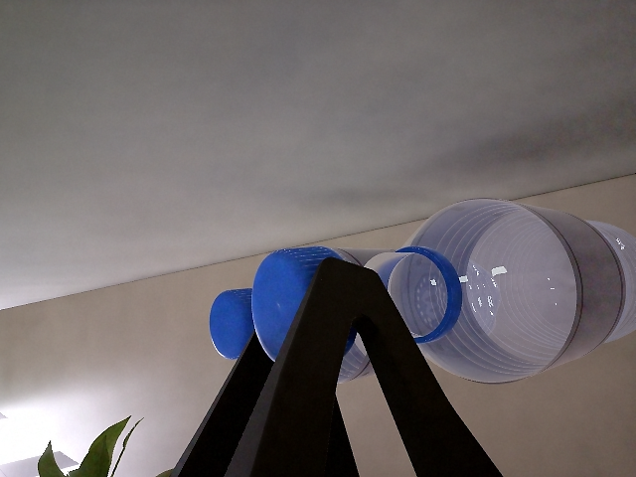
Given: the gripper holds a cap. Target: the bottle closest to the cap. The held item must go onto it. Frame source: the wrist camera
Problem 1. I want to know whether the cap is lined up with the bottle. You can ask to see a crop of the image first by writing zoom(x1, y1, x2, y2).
zoom(280, 200, 490, 410)
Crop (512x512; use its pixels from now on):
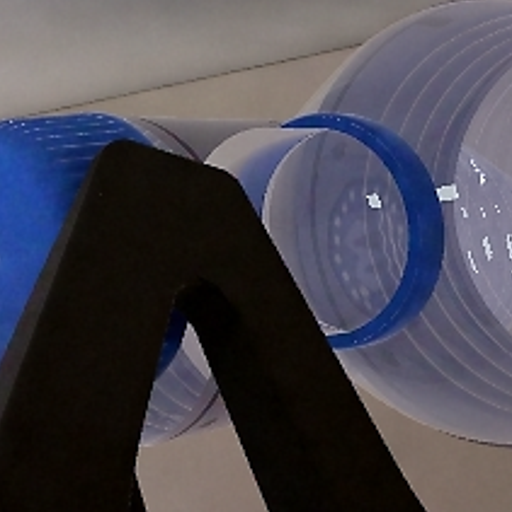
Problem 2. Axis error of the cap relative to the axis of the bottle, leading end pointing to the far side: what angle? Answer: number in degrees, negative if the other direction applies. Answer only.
-8
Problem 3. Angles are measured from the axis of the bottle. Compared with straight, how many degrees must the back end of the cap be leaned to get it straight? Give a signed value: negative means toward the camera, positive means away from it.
-8°
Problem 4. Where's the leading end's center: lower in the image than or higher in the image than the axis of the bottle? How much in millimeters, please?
lower, 0.5 mm
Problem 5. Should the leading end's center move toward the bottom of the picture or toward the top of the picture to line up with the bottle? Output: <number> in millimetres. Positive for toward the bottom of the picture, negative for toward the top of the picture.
-0.5
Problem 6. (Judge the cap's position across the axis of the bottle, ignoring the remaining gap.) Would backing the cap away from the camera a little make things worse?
Yes
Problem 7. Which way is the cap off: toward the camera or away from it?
Away from the camera, 1.7 mm.
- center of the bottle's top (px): (264, 234)
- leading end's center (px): (102, 252)
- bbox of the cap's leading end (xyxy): [26, 112, 195, 395]
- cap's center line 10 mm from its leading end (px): (21, 262)
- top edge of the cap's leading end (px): (87, 113)
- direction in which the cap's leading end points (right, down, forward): [0.81, -0.02, 0.58]
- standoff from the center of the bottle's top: 25.1 mm
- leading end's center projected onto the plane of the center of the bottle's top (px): (253, 240)
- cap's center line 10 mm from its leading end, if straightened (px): (28, 258)
